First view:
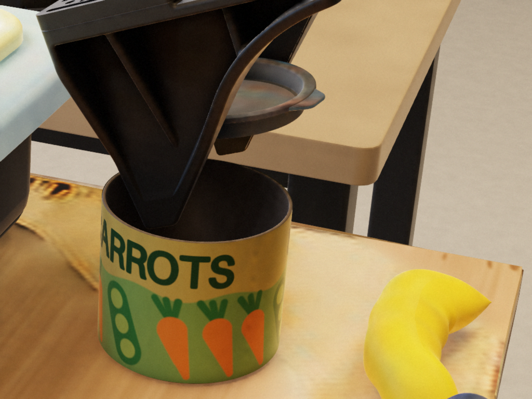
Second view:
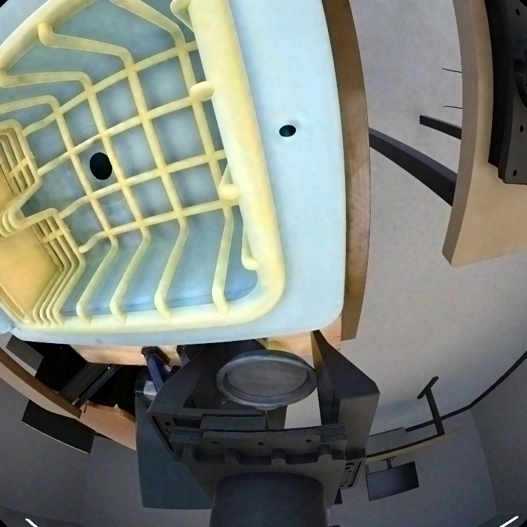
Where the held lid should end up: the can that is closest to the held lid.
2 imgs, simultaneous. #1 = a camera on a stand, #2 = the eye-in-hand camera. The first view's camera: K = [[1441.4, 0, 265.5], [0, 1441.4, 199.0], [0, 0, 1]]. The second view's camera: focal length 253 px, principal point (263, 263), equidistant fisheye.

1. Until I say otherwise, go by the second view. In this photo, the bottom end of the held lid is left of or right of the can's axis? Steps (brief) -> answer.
Leading end at (267, 375), can at (225, 356)
Gap along the axis ≈ 20.2 mm
Pushed straight in, it lands at (266, 350)
Its miss has a component of 40.7 px right
Scale that way ≈ 1.36 px/mm
Offset = 40.7 / 1.36 = 29.9 mm
So: right
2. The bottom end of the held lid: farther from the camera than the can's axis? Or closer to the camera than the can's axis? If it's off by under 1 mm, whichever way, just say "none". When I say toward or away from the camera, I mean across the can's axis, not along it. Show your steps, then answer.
The second view: leading end at (267, 375), can at (225, 356)
The first view: leading end at (221, 109), can at (197, 198)
Let g be the gap along the axis, d the offset away from the second view's camera, and s the offset to the right in the second view
s ≈ 29.8 mm
In the second view it looks 11.0 mm out along the axis: 0.87 g + 0.49 d - 0.04 s = 11.0
In the first view it looks 6.4 mm across the axis (right is positive): 0.86 d + 0.52 s = 6.4
Solving: g = 20.0 mm, d = -10.6 mm
So: closer
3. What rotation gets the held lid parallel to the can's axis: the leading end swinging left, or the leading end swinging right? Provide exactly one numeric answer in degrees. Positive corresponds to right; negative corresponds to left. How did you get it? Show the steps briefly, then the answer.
Leading end at (267, 375)
10 mm back along its center line: (267, 388)
If it were straight, that would be at (267, 389)
The difference has a component of 0.3 px left
At about 1.53 px/mm, that's 0.3 / 1.53 = 0.2 mm
Its rear end leans asin(0.2 / 10) = 1° that way, so its leading end points right
So: -1
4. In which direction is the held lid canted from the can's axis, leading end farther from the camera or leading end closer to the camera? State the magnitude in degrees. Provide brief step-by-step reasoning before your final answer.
If it were straight, the held lid would be seen about 64° from end-on
It's seen about 57° from end-on
Its rear end leans 64 - 57 = 7° closer to the camera, so its leading end points farther from the camera
So: 7 deg farther
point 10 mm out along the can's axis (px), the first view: (199, 171)
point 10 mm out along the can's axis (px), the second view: (224, 367)
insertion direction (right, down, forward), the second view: [-0.01, -0.63, 0.78]
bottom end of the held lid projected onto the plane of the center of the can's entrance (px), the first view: (218, 160)
